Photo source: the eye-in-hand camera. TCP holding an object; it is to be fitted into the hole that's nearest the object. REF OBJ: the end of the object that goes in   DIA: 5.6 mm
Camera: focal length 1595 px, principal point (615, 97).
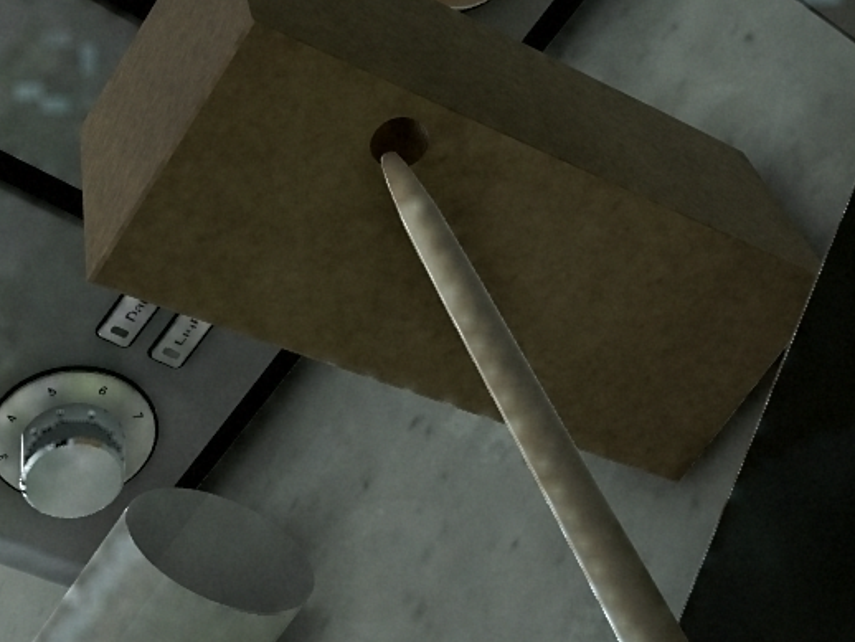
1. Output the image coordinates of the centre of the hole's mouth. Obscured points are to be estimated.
(399, 143)
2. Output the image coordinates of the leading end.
(388, 156)
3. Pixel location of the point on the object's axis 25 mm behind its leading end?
(445, 261)
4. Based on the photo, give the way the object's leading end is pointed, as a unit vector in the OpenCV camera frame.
[-0.41, -0.53, 0.74]
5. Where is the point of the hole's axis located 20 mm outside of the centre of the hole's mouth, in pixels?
(427, 219)
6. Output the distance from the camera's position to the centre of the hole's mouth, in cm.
23.2 cm
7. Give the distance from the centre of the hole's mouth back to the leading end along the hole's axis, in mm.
1.2 mm
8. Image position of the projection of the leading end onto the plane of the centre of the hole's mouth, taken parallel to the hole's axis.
(386, 152)
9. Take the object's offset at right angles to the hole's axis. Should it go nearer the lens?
Yes
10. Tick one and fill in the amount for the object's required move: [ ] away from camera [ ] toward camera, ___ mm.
Toward camera, 0.7 mm
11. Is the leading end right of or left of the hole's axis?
left
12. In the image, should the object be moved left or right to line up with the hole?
Right
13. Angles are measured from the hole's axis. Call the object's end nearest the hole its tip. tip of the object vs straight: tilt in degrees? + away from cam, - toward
-6°
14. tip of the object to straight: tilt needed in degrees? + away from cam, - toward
+6°
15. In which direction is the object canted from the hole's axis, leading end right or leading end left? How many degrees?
left, 6°
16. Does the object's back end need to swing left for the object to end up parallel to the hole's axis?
yes
